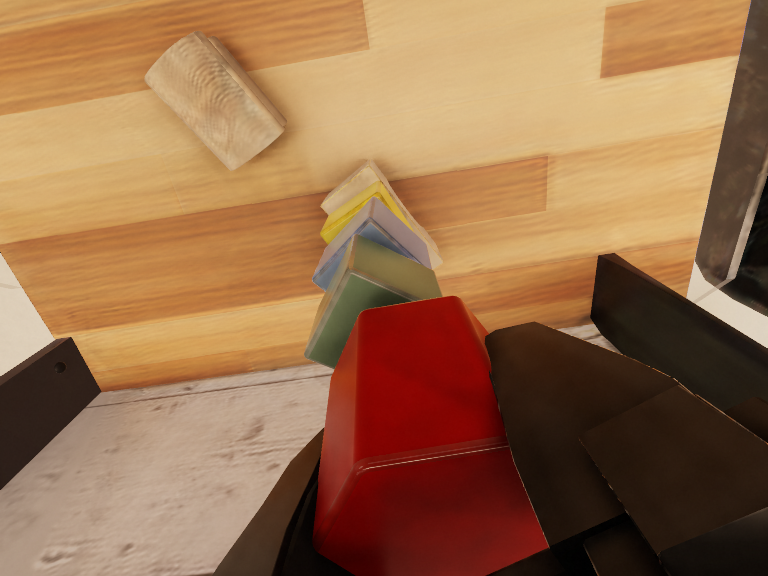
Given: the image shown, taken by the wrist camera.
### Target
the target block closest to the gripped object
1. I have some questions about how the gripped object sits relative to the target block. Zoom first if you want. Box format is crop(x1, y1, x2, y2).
crop(220, 126, 670, 576)
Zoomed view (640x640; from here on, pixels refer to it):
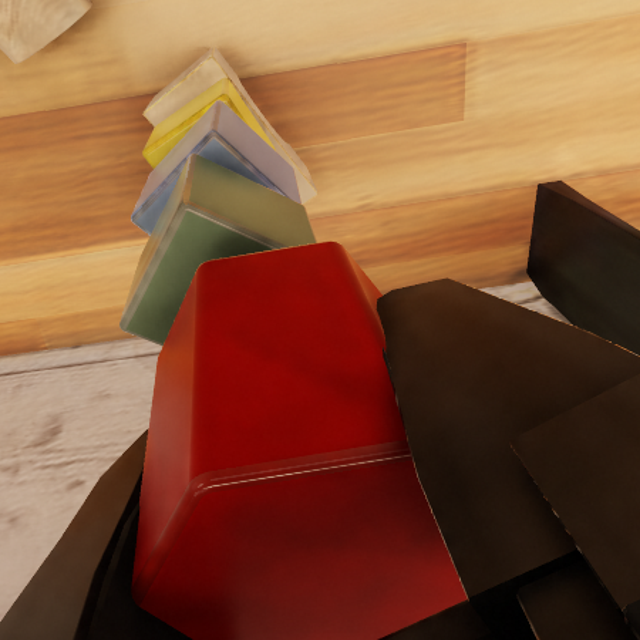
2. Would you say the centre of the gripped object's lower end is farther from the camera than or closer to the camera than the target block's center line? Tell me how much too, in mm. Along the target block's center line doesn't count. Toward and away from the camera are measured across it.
5.0 mm farther
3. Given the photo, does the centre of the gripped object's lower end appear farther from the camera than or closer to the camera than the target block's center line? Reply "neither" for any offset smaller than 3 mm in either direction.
farther
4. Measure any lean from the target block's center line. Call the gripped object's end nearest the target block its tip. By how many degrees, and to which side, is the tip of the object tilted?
2° to the left
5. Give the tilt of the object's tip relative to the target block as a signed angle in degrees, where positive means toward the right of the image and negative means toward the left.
-2°
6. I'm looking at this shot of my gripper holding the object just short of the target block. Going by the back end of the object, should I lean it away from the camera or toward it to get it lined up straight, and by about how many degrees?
Toward the camera, 3°
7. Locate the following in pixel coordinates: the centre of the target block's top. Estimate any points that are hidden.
[220, 300]
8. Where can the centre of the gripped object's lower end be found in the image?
[279, 340]
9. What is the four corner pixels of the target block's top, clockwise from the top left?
[181, 199], [330, 267], [252, 385], [115, 332]
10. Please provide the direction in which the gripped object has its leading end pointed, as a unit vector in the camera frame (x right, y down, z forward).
[-0.07, -0.45, 0.89]
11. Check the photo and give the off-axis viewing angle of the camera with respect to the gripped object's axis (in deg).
40
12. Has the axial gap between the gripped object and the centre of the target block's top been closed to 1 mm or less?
no
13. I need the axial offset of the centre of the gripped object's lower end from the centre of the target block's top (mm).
6.6
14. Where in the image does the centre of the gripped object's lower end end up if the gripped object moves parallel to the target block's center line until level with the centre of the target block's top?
[276, 318]
